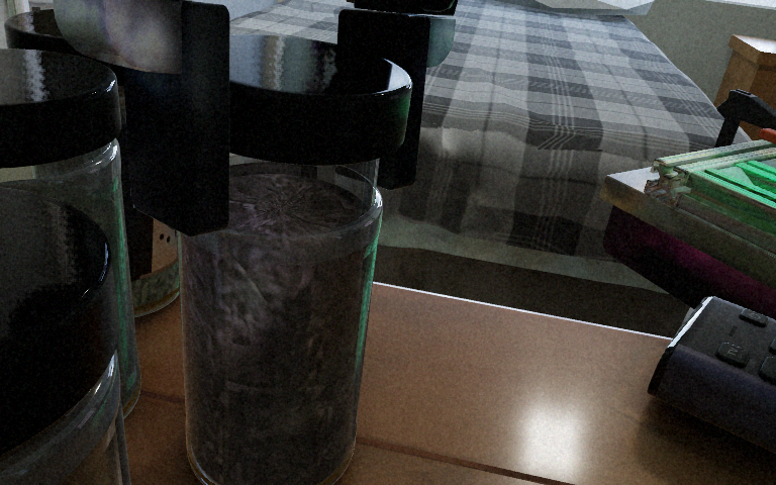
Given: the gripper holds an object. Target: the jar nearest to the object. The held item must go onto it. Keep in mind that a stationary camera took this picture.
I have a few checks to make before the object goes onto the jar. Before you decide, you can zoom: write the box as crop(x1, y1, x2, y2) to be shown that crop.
crop(50, 0, 530, 480)
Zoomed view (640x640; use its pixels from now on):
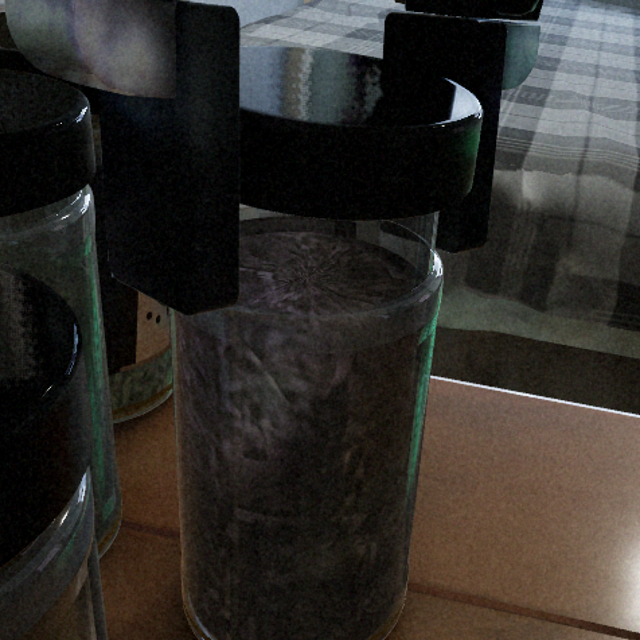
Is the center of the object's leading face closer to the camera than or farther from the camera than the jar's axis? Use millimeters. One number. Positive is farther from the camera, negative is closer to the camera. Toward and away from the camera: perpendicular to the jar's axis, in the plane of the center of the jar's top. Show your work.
Bottom at (323, 162), jar at (308, 250)
Gap along the axis ≈ 14.9 mm
Pushed straight on, it lands at (320, 252)
Its miss has a component of 1.6 px closer to the camera
Scale that way ≈ 2.62 px/mm
Offset = 1.6 / 2.62 = 0.6 mm
Answer: -0.6
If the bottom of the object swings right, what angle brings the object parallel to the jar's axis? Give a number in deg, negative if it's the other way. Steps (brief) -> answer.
Bottom at (323, 162)
10 mm back along its center line: (329, 96)
If it were straight, that would be at (326, 95)
The difference has a component of 2.5 px right
At about 7.0 px/mm, that's 2.5 / 7.0 = 0.4 mm
Its top leans asin(0.4 / 10) = 2° that way, so its bottom points left
Answer: 2
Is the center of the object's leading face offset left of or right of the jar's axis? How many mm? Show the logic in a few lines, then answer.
Bottom at (323, 162), jar at (308, 250)
Gap along the axis ≈ 14.9 mm
Pushed straight on, it lands at (320, 252)
Its miss has a component of 11.9 px right
Scale that way ≈ 6.39 px/mm
Offset = 11.9 / 6.39 = 1.9 mm
Answer: 1.9 mm right
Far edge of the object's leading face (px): (324, 120)
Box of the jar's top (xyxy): [164, 200, 443, 316]
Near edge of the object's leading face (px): (322, 220)
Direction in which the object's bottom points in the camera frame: [-0.15, 0.87, 0.47]
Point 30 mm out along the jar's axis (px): (314, 57)
